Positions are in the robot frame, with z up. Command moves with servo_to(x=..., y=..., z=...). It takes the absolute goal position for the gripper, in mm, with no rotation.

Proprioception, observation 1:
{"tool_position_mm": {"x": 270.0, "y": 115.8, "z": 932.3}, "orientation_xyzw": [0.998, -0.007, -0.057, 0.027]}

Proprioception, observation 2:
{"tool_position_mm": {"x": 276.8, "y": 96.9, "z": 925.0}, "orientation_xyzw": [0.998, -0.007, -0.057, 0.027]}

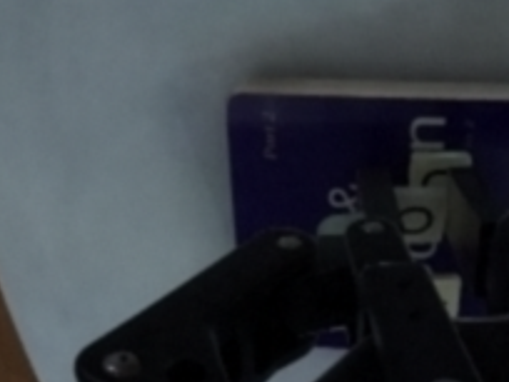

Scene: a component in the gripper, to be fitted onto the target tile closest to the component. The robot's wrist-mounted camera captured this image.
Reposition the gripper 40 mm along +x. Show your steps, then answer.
Now at {"x": 276.8, "y": 96.9, "z": 925.0}
Move by {"x": 40.0, "y": 0.0, "z": 0.0}
x: 276.8 + 40.0 = 316.8
y: 96.9 + 0.0 = 96.9
z: 925.0 + 0.0 = 925.0
=> servo_to(x=316.8, y=96.9, z=925.0)
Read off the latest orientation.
[0.998, -0.007, -0.057, 0.027]
